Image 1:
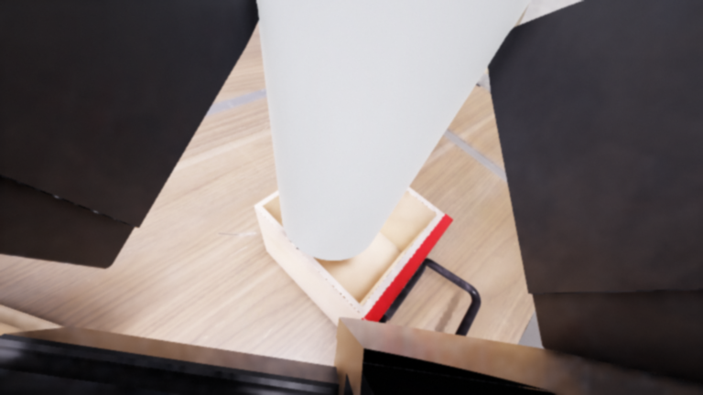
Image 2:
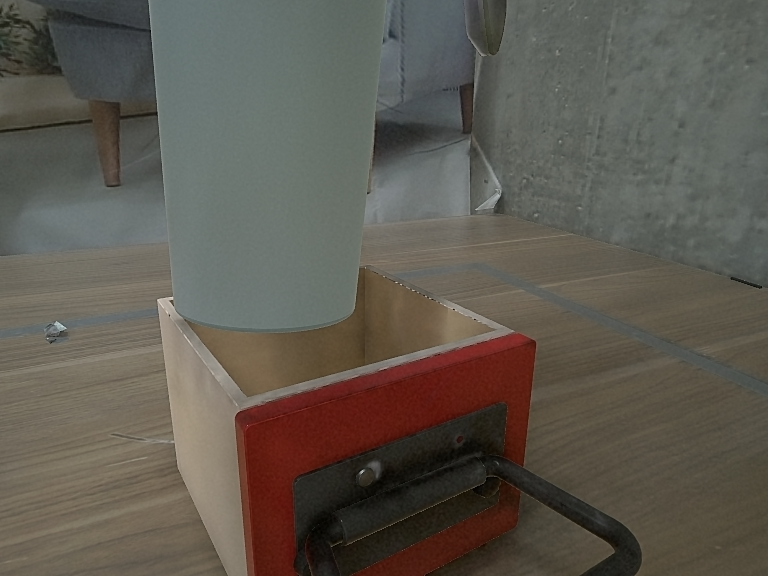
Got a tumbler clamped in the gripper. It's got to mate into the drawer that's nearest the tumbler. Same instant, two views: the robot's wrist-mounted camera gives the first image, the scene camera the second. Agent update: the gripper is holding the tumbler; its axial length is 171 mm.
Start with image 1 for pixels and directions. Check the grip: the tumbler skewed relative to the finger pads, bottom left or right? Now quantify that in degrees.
Left, 3 degrees

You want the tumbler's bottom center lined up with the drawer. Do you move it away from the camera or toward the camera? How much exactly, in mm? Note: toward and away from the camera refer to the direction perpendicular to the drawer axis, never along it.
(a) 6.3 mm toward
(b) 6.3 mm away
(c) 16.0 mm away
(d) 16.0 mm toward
c

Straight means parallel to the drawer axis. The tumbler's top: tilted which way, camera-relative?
Away from the camera.

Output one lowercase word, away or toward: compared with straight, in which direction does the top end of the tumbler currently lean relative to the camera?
away

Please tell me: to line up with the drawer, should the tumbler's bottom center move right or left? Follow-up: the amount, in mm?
Right, 16.5 mm
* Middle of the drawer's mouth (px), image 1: (355, 210)
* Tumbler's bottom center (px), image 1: (331, 217)
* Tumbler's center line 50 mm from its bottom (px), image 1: (342, 170)
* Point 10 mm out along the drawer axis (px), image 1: (357, 203)
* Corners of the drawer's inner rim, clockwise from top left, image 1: (261, 205), (350, 146), (437, 214), (362, 307)
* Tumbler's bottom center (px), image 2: (267, 307)
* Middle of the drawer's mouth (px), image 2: (322, 314)
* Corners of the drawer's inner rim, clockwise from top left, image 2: (167, 299), (365, 267), (498, 331), (246, 399)
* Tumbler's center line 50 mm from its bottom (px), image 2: (269, 184)
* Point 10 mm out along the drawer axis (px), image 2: (322, 292)
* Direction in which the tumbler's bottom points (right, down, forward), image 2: [-0.06, 0.97, 0.23]
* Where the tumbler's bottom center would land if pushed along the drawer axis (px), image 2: (267, 319)
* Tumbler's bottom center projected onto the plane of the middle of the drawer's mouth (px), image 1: (330, 220)

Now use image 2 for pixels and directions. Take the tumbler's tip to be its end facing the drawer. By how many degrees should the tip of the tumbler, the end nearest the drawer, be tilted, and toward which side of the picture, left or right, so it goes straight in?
3° to the right
